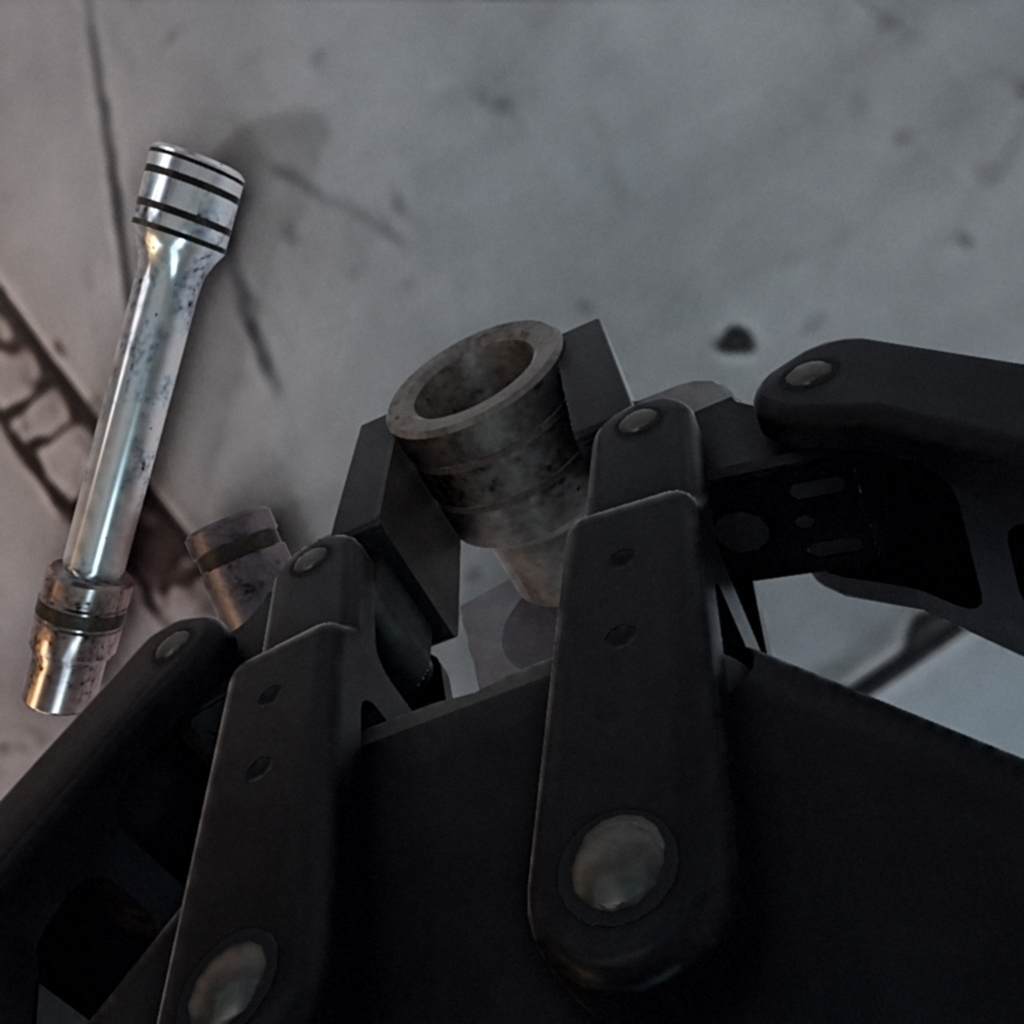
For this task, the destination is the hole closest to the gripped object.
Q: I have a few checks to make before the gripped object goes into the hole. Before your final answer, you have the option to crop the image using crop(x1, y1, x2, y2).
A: crop(340, 250, 810, 720)
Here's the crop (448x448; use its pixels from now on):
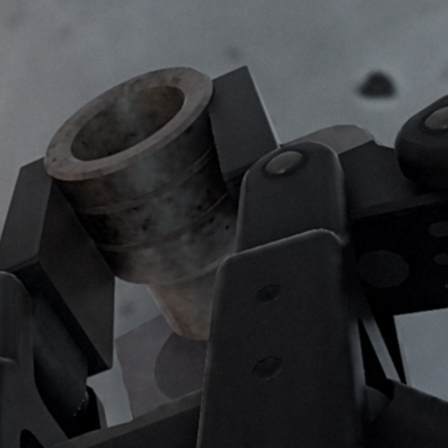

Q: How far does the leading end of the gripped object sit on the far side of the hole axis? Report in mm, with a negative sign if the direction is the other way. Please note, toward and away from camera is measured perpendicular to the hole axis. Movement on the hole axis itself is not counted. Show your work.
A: Leading end at (222, 298), hole at (223, 345)
Gap along the axis ≈ 11.9 mm
Pushed straight in, it lands at (247, 341)
Its miss has a component of 8.4 px closer to the camera
Scale that way ≈ 2.94 px/mm
Offset = 8.4 / 2.94 = 2.9 mm
=> -2.9

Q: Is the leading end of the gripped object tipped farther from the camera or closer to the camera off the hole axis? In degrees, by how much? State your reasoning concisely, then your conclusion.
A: If it were straight, the gripped object would be seen about 57° from end-on
It's seen about 53° from end-on
Its rear end leans 57 - 53 = 4° closer to the camera, so its leading end points farther from the camera
=> Farther, 4°
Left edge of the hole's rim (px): (156, 383)
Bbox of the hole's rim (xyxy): [154, 292, 297, 404]
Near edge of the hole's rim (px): (248, 389)
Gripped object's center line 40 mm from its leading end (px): (130, 129)
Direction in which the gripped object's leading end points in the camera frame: [0.42, 0.73, 0.53]
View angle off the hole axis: 54°
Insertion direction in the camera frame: [0.44, 0.77, 0.46]
